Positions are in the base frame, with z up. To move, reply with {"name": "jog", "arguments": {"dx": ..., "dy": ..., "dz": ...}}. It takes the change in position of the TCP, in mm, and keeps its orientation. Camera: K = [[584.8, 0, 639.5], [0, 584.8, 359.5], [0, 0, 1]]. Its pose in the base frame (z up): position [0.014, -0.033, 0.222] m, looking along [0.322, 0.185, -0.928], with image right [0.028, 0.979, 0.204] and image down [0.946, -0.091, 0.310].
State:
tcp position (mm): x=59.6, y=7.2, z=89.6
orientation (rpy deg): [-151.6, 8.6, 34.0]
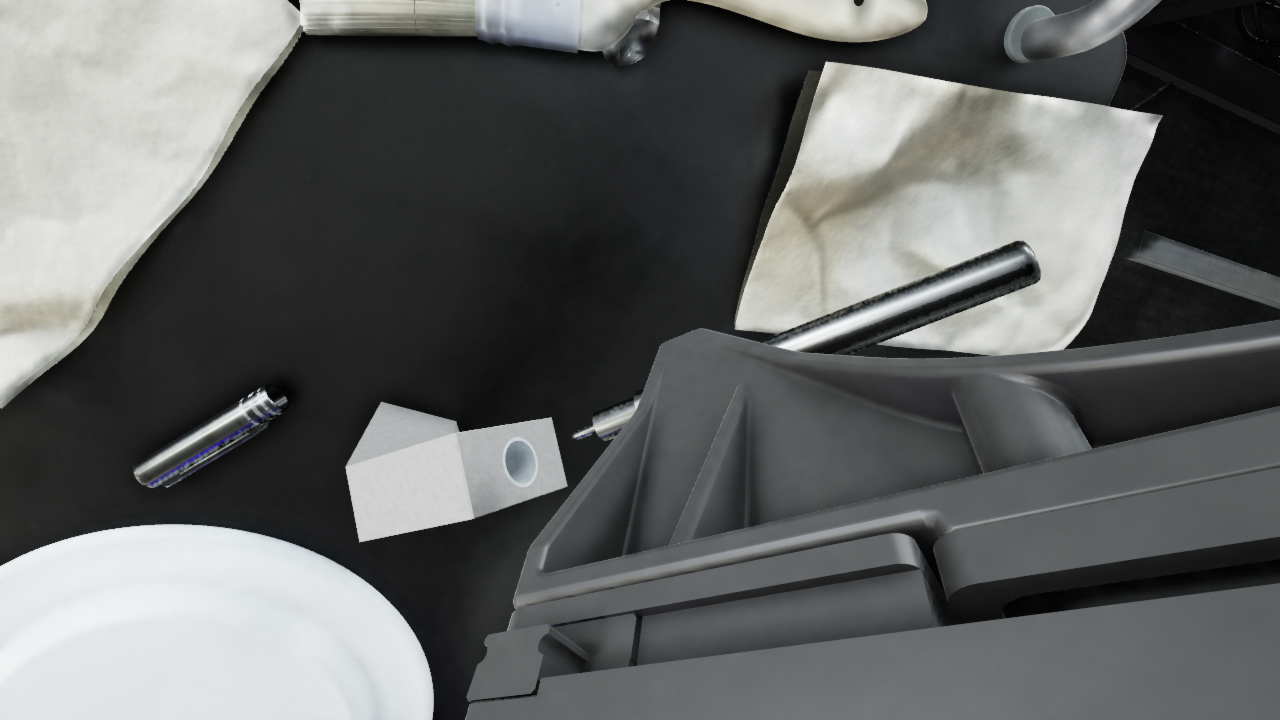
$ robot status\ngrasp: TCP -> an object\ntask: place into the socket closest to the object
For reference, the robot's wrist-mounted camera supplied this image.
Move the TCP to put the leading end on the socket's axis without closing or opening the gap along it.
{"name": "jog", "arguments": {"dx": 4.8, "dy": 5.8, "dz": -4.6}}

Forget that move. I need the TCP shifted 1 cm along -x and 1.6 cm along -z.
{"name": "jog", "arguments": {"dx": -10.0, "dy": 0.0, "dz": -16.0}}
